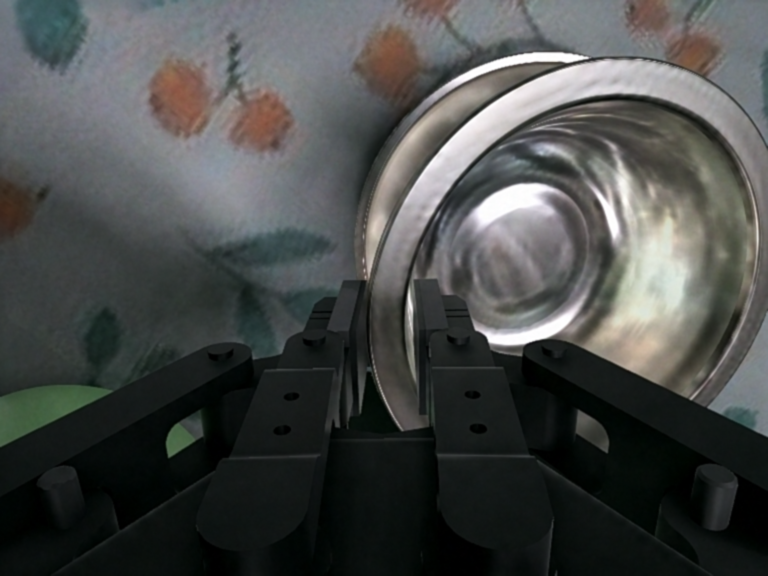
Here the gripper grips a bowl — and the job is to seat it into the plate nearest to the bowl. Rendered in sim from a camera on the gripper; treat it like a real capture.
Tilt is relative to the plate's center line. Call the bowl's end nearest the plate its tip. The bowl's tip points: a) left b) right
a

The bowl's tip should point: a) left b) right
b

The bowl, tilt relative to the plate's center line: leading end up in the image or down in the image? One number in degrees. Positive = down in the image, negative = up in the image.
-3

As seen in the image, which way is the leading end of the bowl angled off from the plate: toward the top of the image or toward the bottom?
top

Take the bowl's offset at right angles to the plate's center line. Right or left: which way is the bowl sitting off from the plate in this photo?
left

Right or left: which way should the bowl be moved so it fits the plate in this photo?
right

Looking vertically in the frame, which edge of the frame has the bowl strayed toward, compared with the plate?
The bottom edge

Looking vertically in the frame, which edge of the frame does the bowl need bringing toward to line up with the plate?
The top edge
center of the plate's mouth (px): x=534, y=246
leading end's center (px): x=519, y=257
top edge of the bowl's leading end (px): x=529, y=159
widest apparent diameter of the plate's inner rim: 350 px
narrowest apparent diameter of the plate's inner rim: 314 px
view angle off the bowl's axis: 33°
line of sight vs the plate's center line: 25°
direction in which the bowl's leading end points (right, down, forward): [-0.25, -0.34, 0.91]
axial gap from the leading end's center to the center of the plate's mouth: 11.3 mm
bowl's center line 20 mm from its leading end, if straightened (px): x=539, y=272
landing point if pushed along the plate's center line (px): x=509, y=250
